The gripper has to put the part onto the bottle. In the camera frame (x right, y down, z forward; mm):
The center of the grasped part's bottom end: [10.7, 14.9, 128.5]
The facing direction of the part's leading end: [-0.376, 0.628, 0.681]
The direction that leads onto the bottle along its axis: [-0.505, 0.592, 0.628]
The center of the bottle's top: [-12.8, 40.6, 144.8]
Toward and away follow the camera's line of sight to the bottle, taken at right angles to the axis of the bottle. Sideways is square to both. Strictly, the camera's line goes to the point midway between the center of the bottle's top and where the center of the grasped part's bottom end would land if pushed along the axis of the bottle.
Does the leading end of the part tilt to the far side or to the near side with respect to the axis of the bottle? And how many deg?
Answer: 6° to the far side
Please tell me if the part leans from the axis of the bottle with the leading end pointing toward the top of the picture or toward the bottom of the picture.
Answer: down
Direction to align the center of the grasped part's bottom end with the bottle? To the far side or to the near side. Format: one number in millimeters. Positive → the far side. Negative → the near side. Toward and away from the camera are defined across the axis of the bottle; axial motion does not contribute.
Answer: -9
